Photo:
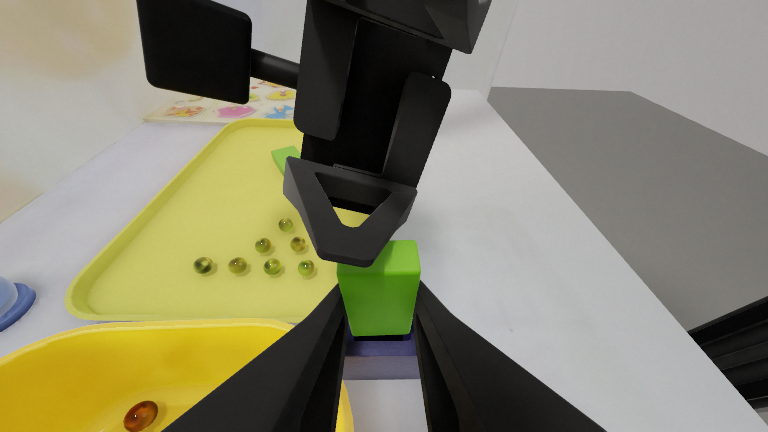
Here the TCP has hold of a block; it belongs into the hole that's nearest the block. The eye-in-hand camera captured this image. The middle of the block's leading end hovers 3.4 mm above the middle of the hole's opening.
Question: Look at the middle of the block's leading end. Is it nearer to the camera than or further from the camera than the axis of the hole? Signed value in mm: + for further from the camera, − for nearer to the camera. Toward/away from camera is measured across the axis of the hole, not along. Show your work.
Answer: Bottom at (380, 321), hole at (380, 324)
Gap along the axis ≈ 3.4 mm
Pushed straight in, it lands at (380, 324)
Its miss has a component of 0.1 px nearer to the camera
Scale that way ≈ 1.91 px/mm
Offset = 0.1 / 1.91 = 0.1 mm
Final answer: -0.1
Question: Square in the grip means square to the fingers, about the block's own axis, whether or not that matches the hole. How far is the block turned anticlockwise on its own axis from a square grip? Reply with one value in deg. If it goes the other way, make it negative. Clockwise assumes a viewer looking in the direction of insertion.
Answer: 1
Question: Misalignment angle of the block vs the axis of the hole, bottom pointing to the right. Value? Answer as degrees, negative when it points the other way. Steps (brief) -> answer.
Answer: Bottom at (380, 321)
50 mm back along its center line: (378, 268)
If it were straight, that would be at (386, 266)
The difference has a component of 6.9 px to the left
At about 2.66 px/mm, that's 6.9 / 2.66 = 2.6 mm
Its rear end leans asin(2.6 / 50) = 3° that way, so its bottom points to the right
Final answer: 3
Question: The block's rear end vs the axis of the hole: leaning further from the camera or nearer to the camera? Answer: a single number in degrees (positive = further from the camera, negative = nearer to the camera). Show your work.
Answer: If it were straight, the block would be seen about 23° from end-on
It's seen about 22° from end-on
Its rear end leans 23 - 22 = 1° nearer to the camera, so its bottom points further from the camera
Final answer: -1
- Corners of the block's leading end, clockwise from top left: (353, 308), (407, 306), (410, 335), (351, 337)
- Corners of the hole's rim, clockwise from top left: (352, 308), (408, 308), (411, 340), (349, 341)
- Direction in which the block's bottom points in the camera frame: [0.00, 0.70, 0.71]
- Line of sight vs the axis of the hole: 22°
